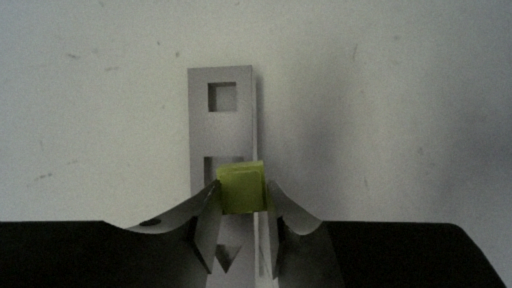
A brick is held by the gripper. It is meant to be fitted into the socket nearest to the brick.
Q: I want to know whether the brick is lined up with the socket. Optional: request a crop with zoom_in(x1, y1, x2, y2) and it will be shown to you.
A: zoom_in(160, 80, 300, 220)
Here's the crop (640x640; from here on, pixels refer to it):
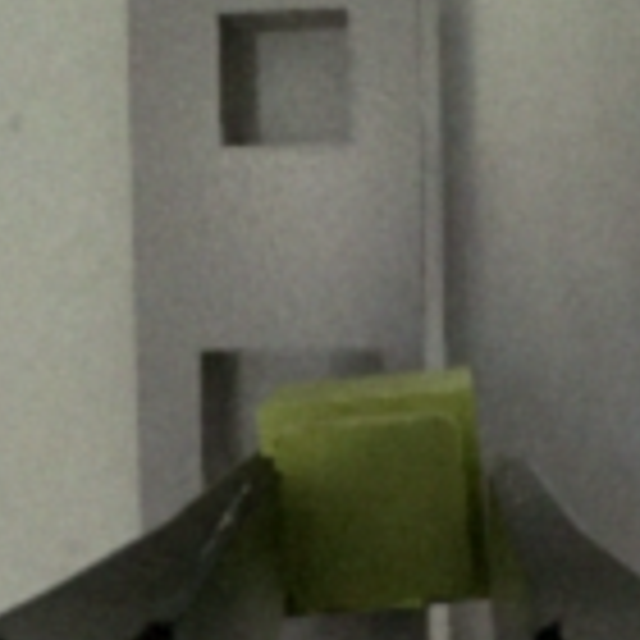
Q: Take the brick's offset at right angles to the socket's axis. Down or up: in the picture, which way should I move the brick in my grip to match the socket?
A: up
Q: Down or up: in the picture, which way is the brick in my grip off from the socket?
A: down
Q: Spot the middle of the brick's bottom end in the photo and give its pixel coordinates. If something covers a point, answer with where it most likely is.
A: (382, 470)
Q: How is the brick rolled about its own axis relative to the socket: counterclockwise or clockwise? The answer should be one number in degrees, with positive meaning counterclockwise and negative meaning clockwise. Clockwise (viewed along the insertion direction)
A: 4
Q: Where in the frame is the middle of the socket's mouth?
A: (291, 442)
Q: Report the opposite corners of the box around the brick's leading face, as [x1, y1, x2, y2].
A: [277, 367, 485, 571]
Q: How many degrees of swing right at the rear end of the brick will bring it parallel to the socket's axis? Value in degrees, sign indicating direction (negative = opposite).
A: -6
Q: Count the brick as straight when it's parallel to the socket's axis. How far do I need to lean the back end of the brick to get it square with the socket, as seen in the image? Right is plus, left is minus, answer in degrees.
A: -6°
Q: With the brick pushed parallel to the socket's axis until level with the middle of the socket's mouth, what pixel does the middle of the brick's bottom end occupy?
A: (388, 461)
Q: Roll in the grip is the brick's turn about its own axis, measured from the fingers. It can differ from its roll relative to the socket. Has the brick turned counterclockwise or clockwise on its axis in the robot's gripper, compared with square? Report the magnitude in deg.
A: Counterclockwise, 5°
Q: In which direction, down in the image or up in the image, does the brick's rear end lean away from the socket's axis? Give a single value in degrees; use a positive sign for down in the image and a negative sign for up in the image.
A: 3
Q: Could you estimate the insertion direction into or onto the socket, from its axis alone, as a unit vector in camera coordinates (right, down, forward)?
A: [0.10, -0.03, 0.99]
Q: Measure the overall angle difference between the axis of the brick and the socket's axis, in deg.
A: 7°
